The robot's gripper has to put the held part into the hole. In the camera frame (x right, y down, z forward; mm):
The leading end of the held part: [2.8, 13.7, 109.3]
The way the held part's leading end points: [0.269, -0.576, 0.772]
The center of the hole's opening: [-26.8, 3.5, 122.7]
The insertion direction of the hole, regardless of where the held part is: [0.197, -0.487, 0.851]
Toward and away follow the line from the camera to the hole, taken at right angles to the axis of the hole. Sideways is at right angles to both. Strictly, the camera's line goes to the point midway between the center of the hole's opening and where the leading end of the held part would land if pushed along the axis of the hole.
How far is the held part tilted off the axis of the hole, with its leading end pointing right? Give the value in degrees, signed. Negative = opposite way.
1
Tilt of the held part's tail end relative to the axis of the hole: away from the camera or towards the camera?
Away
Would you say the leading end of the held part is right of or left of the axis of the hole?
Right
